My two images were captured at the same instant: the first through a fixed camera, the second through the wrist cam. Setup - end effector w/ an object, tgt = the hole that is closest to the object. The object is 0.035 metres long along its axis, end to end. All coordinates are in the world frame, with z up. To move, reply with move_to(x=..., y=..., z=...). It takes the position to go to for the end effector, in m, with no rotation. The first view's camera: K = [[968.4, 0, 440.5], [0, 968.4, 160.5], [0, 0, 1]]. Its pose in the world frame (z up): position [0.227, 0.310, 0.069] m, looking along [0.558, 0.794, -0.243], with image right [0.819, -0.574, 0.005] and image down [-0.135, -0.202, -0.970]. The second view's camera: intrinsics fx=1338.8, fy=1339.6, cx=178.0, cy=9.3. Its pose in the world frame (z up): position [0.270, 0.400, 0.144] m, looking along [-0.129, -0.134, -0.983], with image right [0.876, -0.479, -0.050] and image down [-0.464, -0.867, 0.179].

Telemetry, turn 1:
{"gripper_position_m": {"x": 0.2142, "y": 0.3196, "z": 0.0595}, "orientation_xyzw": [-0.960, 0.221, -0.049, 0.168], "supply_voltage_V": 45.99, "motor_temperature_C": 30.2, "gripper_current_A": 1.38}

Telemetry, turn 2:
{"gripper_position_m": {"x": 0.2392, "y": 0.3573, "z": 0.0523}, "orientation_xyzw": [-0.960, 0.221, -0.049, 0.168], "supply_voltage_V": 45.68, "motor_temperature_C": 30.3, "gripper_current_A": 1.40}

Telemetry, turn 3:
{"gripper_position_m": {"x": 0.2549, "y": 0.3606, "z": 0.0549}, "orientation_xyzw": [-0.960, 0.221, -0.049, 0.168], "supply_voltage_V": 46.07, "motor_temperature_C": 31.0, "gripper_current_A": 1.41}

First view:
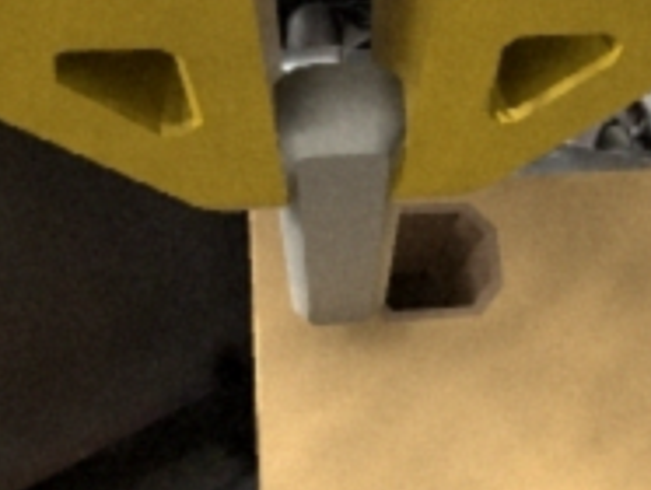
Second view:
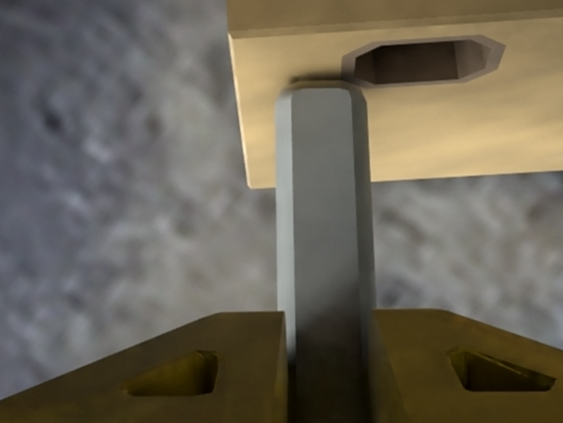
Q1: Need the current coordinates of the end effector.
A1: {"x": 0.2549, "y": 0.3606, "z": 0.0549}
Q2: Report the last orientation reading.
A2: [-0.960, 0.221, -0.049, 0.168]
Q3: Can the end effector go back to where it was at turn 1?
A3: move_to(x=0.2142, y=0.3196, z=0.0595)
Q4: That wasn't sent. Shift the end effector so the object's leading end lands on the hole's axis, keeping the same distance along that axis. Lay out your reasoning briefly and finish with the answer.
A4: Now at {"x": 0.2549, "y": 0.3606, "z": 0.0549}
Move by {"x": 0.0078, "y": -0.0018, "z": 0.0022}
x: 0.2549 + 0.0078 = 0.2627
y: 0.3606 - 0.0018 = 0.3588
z: 0.0549 + 0.0022 = 0.0571
=> move_to(x=0.2627, y=0.3588, z=0.0571)
